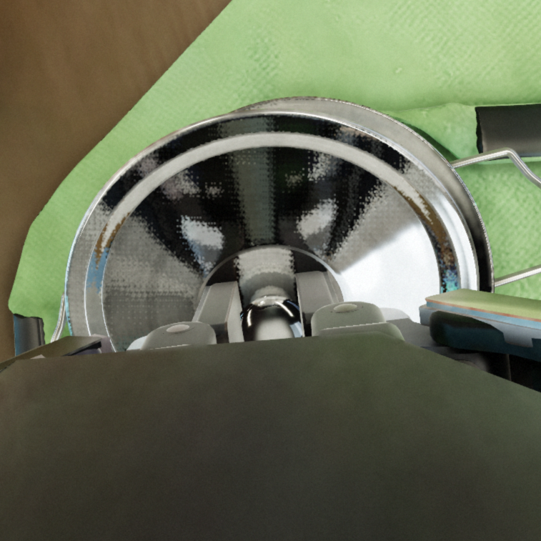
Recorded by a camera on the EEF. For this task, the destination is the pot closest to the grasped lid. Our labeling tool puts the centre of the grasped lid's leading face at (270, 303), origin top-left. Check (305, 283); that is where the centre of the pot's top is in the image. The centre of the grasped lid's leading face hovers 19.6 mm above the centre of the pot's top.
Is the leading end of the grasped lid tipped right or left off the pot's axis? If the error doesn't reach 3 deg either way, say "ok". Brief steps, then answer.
Leading end at (270, 303)
10 mm back along its center line: (273, 327)
If it were straight, that would be at (272, 310)
The difference has a component of 1.0 px right
At about 4.46 px/mm, that's 1.0 / 4.46 = 0.2 mm
Its back end leans asin(0.2 / 10) = 1° that way, so its leading end points left
Answer: ok
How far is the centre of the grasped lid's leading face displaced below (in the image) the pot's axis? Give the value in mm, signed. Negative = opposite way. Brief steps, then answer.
Leading end at (270, 303), pot at (305, 283)
Gap along the axis ≈ 19.6 mm
Pushed straight on, it lands at (268, 291)
Its miss has a component of 8.4 px toward the bottom of the picture
Scale that way ≈ 3.77 px/mm
Offset = 8.4 / 3.77 = 2.2 mm
Answer: 2.2
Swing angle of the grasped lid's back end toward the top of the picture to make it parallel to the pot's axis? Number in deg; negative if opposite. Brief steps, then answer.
Leading end at (270, 303)
10 mm back along its center line: (273, 327)
If it were straight, that would be at (272, 310)
The difference has a component of 17.4 px toward the bottom of the picture
At about 4.46 px/mm, that's 17.4 / 4.46 = 3.9 mm
Its back end leans asin(3.9 / 10) = 23° that way, so its leading end points toward the top of the picture
Answer: 23
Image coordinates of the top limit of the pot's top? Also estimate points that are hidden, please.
(305, 94)
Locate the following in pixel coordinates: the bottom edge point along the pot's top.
(306, 473)
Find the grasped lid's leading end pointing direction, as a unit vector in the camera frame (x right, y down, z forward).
[0.00, -0.38, 0.92]
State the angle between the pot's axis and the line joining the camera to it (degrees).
9
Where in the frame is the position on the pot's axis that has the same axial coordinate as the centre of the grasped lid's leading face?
(312, 294)
